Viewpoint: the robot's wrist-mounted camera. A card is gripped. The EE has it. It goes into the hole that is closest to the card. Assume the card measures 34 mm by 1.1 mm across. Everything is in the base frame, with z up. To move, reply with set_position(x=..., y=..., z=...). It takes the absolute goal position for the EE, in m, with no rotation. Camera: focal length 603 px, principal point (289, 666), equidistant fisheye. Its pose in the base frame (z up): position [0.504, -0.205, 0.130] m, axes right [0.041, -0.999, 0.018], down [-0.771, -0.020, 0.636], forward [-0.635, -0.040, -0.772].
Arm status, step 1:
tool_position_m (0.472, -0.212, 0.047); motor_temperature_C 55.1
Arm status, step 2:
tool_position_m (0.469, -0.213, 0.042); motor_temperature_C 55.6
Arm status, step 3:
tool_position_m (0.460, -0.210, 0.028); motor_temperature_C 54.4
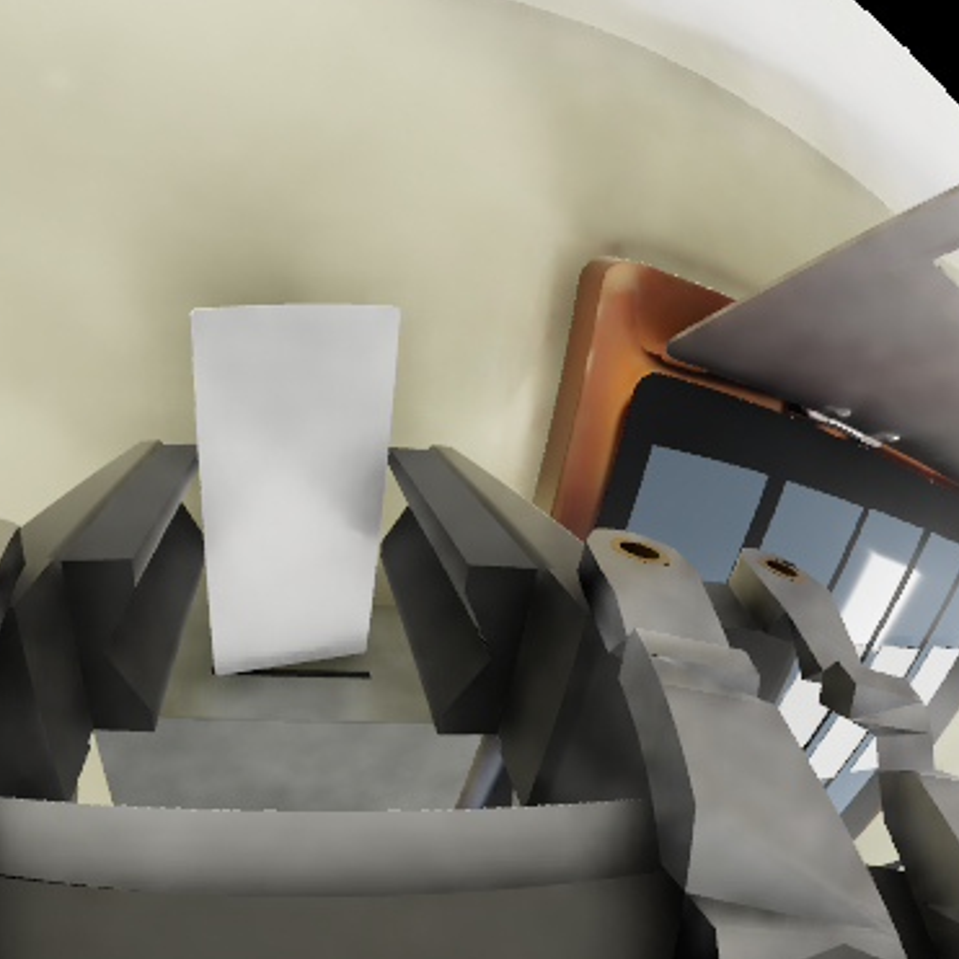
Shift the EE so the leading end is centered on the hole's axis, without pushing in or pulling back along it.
set_position(x=0.460, y=-0.210, z=0.030)
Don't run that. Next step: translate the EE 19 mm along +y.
set_position(x=0.460, y=-0.191, z=0.028)
